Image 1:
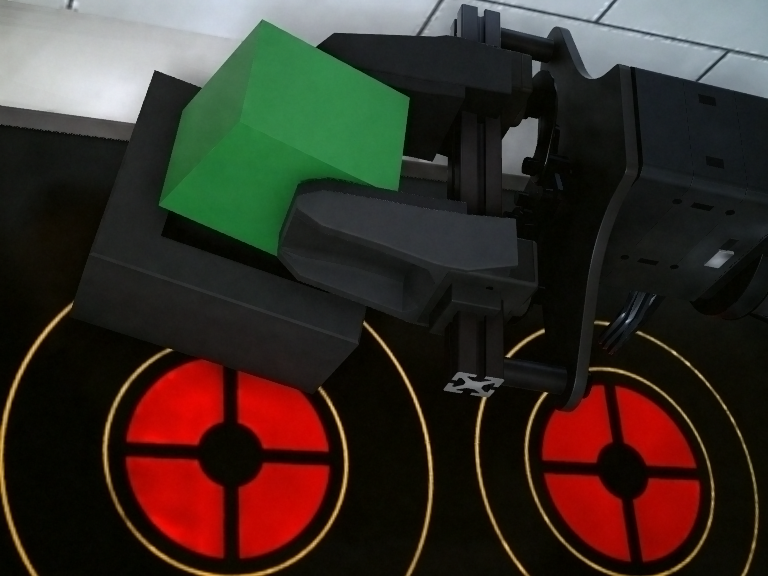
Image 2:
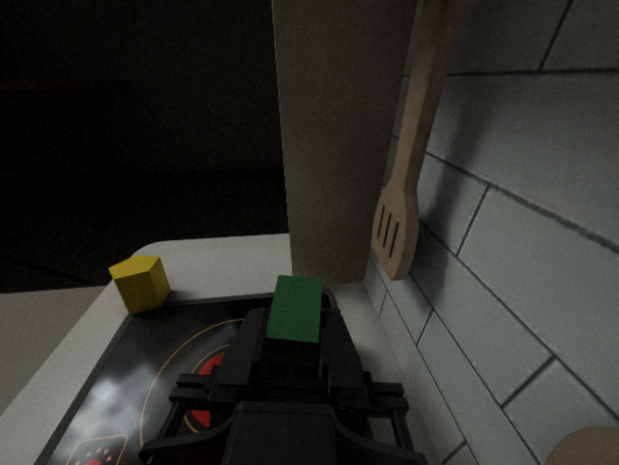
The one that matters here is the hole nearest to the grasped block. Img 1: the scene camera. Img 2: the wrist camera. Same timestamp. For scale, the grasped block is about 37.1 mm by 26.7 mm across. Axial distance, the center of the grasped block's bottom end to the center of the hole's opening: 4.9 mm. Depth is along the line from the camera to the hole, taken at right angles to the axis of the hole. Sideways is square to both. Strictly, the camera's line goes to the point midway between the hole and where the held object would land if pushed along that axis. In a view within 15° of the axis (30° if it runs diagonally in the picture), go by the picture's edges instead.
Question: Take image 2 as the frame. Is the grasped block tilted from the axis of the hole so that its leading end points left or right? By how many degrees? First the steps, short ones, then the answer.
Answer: Leading end at (298, 333)
30 mm back along its center line: (296, 312)
If it were straight, that would be at (296, 302)
The difference has a component of 0.6 px left
At about 1.73 px/mm, that's 0.6 / 1.73 = 0.3 mm
Its rear end leans asin(0.3 / 30) = 1° that way, so its leading end points right
So: Right, 1 degree
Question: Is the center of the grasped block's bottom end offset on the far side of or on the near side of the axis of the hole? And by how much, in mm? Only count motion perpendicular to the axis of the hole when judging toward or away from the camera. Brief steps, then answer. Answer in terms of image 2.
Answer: Image 2: leading end at (298, 333), hole at (295, 346)
Image 1: leading end at (243, 189), hole at (261, 210)
Let g be the gap along the axis, d the offset away from image 2's camera, and s the offset to the right in image 2
s ≈ 2.1 mm
In image 2 it looks 7.4 mm out along the axis: 0.52 g + 0.85 d - 0.01 s = 7.4
In image 1 it looks 2.2 mm out along the axis: 0.54 g - 0.36 d + 0.76 s = 2.2
Solving: g = 4.9 mm, d = 5.7 mm
So: Far side, 5.7 mm
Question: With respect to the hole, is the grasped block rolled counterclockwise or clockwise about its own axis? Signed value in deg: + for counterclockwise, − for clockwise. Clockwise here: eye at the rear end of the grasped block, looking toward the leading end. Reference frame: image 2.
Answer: 3
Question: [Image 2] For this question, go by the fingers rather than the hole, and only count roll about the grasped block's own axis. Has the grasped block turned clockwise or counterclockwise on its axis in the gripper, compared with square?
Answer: Clockwise
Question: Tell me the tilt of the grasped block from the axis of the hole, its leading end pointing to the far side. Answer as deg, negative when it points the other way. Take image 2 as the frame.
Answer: 13
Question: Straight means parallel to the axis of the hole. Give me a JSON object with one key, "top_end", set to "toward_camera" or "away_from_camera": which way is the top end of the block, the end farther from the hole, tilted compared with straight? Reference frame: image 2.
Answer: {"top_end": "toward_camera"}
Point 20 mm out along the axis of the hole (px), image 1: (286, 168)
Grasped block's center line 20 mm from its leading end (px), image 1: (285, 149)
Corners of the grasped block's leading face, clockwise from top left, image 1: (182, 110), (319, 175), (303, 268), (158, 205)
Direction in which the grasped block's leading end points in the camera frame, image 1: [-0.56, 0.37, 0.75]
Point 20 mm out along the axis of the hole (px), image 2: (294, 326)
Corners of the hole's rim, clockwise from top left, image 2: (280, 317), (321, 322), (314, 383), (263, 375)
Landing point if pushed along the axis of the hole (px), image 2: (298, 337)
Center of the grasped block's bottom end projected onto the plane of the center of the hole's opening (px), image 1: (238, 199)
